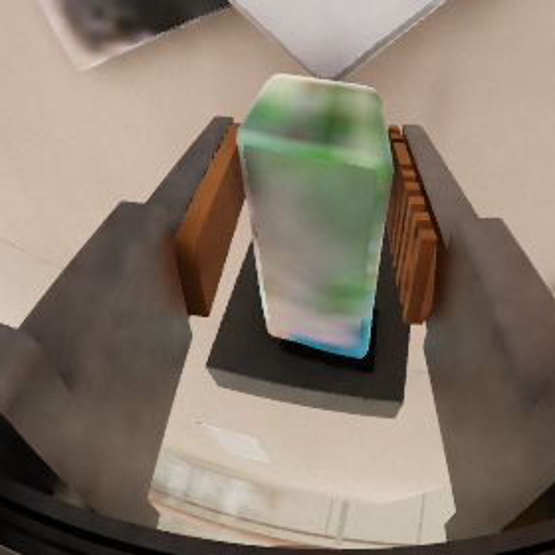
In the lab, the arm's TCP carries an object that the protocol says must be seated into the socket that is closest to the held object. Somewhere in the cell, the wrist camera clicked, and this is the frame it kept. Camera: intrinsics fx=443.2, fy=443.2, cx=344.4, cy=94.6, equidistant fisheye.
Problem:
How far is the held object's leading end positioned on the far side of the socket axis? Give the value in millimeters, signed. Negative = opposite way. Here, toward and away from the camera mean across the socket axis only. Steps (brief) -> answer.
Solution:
Leading end at (322, 320), socket at (331, 333)
Gap along the axis ≈ 10.9 mm
Pushed straight in, it lands at (322, 334)
Its miss has a component of 0.9 px toward the camera
Scale that way ≈ 2.66 px/mm
Offset = 0.9 / 2.66 = 0.3 mm
=> -0.3

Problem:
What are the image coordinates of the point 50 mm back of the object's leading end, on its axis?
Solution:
(319, 217)

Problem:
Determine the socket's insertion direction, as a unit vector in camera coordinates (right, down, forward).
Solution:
[-0.03, 0.82, 0.57]

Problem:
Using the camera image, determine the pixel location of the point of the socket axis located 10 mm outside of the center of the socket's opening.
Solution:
(332, 320)
